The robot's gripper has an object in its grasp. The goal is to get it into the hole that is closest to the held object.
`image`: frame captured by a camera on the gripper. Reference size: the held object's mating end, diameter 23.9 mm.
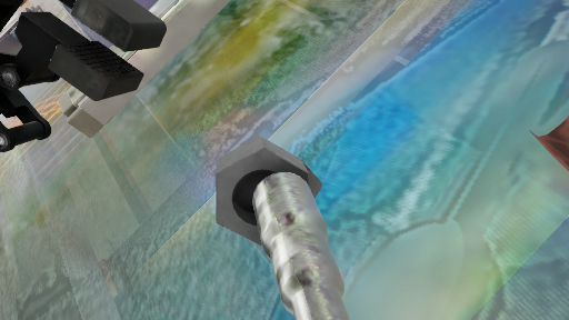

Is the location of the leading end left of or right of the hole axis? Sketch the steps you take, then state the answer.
Leading end at x=281, y=197, hole at x=262, y=198
Gap along the axis ≈ 5.5 mm
Pushed straight in, it lands at x=279, y=192
Its miss has a component of 18.2 px right
Scale that way ≈ 2.4 px/mm
Offset = 18.2 / 2.4 = 7.6 mm
Answer: Right
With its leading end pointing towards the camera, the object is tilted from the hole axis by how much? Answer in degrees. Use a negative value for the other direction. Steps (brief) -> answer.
If it were straight, the object would be seen about 23° from end-on
It's seen about 33° from end-on
Its back end leans 33 - 23 = 10° farther from the camera, so its leading end points closer to the camera
Answer: 10
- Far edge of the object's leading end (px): x=288, y=220
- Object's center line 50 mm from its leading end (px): x=308, y=278
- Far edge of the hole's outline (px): x=270, y=224
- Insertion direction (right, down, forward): [-0.14, -0.29, 0.95]
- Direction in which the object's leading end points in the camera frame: [-0.17, -0.45, 0.88]
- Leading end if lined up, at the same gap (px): x=263, y=203
